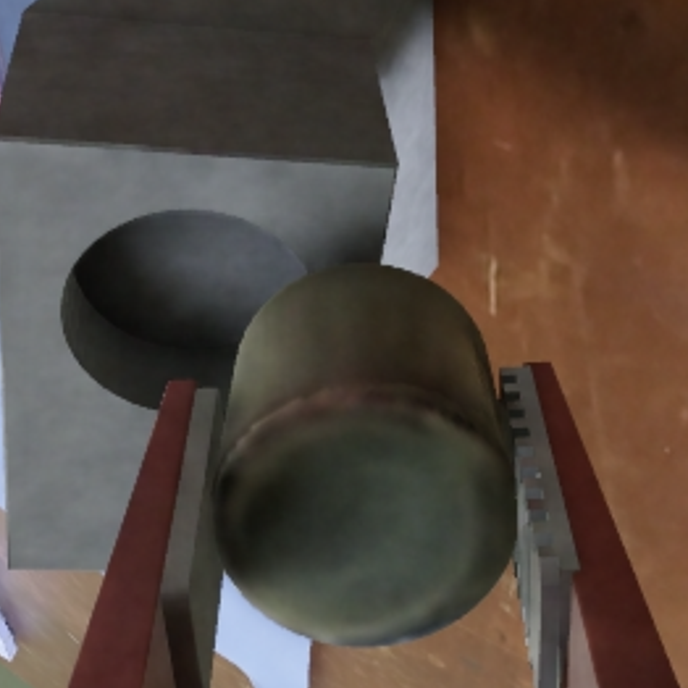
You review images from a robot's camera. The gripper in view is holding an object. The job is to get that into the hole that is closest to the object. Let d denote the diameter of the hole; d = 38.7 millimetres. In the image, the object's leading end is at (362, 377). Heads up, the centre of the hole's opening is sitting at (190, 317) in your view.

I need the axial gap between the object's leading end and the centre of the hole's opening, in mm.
9 mm
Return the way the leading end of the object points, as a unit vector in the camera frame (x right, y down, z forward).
[0.00, -0.42, 0.91]
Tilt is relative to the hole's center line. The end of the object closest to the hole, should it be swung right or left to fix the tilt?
It should be swung left.
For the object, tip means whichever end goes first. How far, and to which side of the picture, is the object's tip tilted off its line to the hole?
4.8° to the right
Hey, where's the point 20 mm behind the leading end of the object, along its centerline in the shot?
(363, 442)
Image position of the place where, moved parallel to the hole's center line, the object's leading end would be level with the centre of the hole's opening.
(356, 338)
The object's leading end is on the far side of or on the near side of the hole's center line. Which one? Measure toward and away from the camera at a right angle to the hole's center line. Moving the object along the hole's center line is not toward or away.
far side
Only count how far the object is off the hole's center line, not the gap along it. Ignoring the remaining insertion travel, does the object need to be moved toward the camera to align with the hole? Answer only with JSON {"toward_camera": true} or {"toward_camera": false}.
{"toward_camera": true}
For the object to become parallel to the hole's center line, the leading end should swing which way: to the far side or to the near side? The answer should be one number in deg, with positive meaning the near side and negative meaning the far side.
13.4
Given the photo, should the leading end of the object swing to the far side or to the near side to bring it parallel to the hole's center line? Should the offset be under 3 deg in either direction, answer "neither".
near side
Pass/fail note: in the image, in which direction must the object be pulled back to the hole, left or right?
Left
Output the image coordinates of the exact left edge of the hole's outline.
(62, 327)
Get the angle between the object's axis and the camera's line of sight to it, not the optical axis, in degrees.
26.4 deg
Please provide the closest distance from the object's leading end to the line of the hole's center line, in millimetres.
26 mm
